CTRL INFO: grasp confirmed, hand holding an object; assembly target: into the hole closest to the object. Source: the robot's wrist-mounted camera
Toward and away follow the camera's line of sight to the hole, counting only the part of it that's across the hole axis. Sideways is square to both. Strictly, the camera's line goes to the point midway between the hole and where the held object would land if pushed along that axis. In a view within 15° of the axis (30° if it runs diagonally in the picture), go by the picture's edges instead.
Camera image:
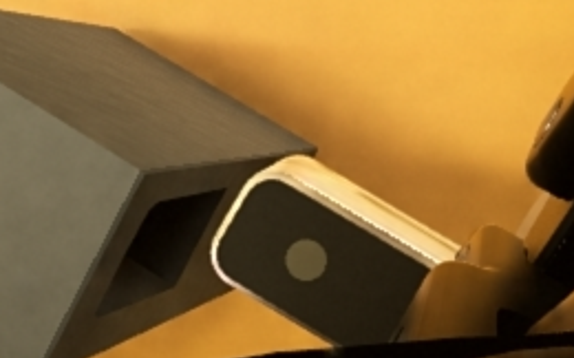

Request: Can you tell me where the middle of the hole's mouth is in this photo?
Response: (164, 248)
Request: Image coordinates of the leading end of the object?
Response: (245, 200)
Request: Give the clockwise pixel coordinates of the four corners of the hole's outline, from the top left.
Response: (151, 202), (227, 187), (174, 287), (89, 321)
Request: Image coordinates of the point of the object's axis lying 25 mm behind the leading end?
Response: (390, 286)
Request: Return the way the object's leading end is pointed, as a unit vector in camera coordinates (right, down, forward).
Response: [-0.86, -0.51, 0.04]
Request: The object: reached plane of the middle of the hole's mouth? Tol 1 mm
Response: no
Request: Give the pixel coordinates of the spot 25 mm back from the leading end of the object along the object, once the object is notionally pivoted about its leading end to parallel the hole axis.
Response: (388, 288)
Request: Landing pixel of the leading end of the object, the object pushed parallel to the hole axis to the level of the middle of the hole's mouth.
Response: (204, 175)
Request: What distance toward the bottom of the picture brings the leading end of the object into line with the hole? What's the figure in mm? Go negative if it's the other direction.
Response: +12.2
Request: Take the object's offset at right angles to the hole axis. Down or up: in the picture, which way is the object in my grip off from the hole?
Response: up
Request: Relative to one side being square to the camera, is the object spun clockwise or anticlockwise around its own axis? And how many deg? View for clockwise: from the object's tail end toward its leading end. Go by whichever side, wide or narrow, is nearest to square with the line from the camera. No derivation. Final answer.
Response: anticlockwise, 12°
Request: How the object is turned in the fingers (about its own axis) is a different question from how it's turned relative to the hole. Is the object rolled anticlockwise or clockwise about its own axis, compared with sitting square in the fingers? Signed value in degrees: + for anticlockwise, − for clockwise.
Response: -2
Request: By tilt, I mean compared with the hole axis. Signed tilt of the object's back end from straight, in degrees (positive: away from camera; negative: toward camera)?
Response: +10°
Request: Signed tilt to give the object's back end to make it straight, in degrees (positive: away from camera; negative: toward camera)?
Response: -10°
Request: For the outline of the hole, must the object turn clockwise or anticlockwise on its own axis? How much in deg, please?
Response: anticlockwise, 3°
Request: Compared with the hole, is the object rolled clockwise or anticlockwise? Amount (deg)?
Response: clockwise, 3°
